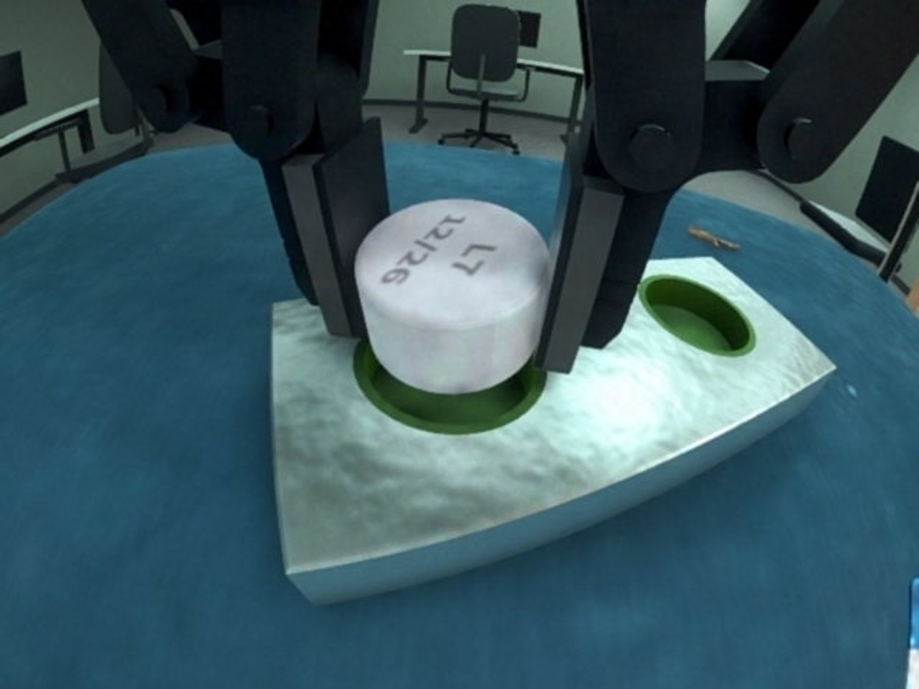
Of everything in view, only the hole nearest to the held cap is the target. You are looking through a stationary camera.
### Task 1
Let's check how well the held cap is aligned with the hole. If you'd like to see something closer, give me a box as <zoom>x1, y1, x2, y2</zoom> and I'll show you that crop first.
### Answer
<zoom>290, 170, 630, 510</zoom>
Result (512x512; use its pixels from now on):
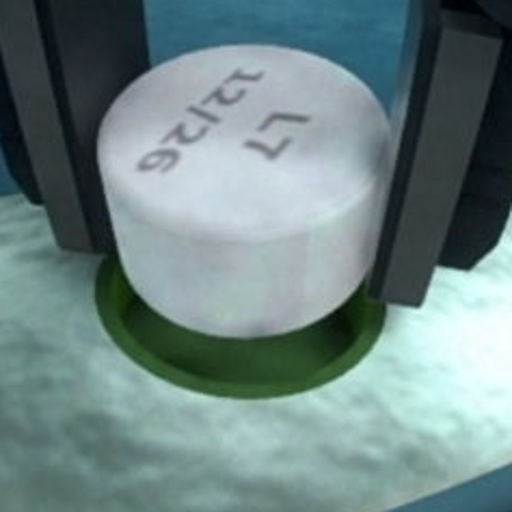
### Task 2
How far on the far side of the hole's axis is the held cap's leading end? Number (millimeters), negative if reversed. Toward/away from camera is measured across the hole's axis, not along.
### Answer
0.4
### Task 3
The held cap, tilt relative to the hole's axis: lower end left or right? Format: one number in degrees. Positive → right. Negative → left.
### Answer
5
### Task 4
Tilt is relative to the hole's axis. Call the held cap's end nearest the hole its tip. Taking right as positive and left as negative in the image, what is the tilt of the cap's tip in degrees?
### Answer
5°
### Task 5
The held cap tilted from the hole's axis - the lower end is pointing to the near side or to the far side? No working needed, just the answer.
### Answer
Far side
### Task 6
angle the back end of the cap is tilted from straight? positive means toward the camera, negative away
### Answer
+12°
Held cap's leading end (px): [246, 228]
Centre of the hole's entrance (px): [242, 281]
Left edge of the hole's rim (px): [114, 269]
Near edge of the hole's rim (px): [233, 383]
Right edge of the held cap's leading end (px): [374, 233]
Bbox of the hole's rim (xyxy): [112, 205, 369, 383]
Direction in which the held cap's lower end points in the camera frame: [0.02, 0.61, 0.79]
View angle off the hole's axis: 48°
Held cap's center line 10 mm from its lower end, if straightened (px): [252, 160]
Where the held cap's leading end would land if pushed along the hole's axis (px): [241, 279]
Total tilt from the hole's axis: 13°
